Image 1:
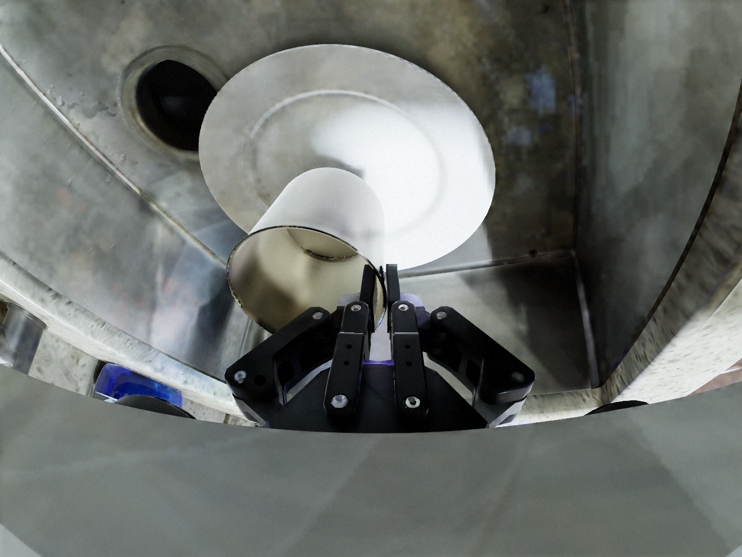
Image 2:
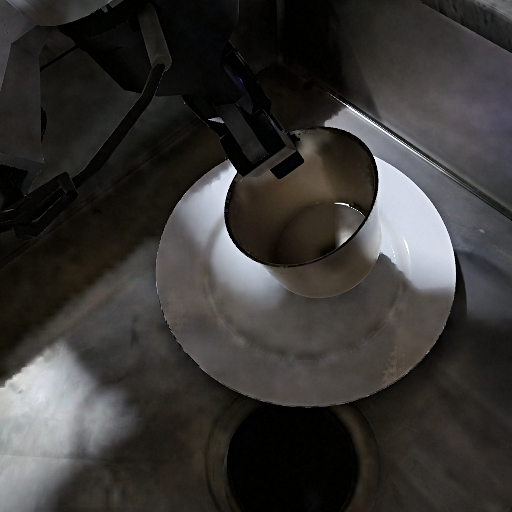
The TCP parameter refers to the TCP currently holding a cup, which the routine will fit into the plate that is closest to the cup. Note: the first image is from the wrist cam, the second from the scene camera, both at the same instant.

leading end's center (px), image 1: [331, 216]
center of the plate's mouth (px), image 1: [337, 191]
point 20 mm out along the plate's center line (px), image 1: [332, 211]
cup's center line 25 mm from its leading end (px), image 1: [326, 235]
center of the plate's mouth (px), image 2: [306, 258]
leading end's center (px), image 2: [325, 248]
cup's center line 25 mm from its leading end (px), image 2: [317, 232]
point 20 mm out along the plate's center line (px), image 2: [307, 245]
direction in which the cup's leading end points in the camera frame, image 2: [0.33, 0.42, 0.84]
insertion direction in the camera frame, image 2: [0.06, 0.48, 0.88]
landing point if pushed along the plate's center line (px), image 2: [324, 256]
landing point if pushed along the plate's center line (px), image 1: [334, 203]

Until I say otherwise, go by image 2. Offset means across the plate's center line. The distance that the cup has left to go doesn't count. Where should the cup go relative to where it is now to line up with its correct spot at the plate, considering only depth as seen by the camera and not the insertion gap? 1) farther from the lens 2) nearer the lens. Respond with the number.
2

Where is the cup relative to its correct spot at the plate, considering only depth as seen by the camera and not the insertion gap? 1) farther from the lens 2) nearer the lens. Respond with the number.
1

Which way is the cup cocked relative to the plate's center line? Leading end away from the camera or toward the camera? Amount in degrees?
4 degrees away

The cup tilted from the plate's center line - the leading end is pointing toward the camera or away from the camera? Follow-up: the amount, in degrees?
4 degrees away
